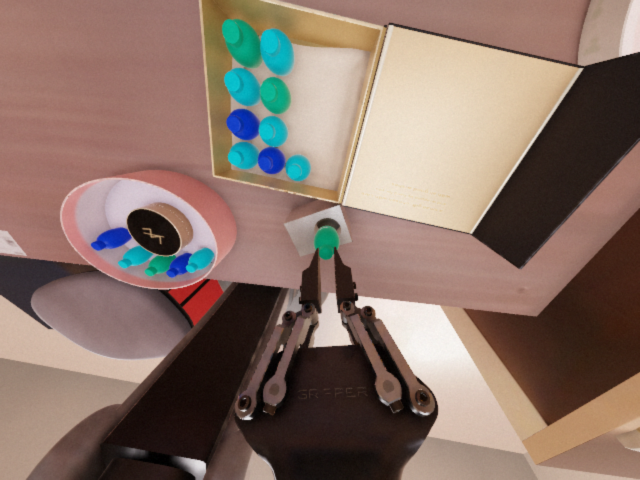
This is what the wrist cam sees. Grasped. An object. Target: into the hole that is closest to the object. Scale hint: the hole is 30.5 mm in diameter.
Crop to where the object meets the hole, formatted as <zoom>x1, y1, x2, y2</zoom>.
<zoom>270, 170, 370, 270</zoom>
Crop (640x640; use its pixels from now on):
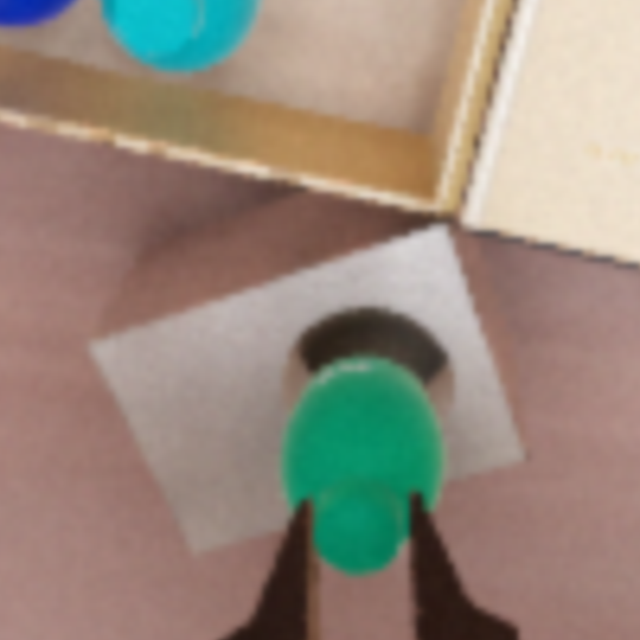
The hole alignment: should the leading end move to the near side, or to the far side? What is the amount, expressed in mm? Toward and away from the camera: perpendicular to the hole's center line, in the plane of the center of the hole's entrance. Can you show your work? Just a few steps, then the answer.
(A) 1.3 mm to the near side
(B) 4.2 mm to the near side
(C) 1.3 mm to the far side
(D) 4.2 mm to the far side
Leading end at (365, 414), hole at (367, 388)
Gap along the axis ≈ 1.9 mm
Pushed straight in, it lands at (365, 409)
Its miss has a component of 21.0 px to the far side
Scale that way ≈ 5.06 px/mm
Offset = 21.0 / 5.06 = 4.2 mm
So: B
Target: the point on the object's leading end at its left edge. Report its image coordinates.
(299, 407)
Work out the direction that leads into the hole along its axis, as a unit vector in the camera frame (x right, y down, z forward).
[0.08, -0.48, 0.87]
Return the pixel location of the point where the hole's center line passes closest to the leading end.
(367, 393)
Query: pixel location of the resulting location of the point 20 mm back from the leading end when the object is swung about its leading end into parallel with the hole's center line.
(359, 471)
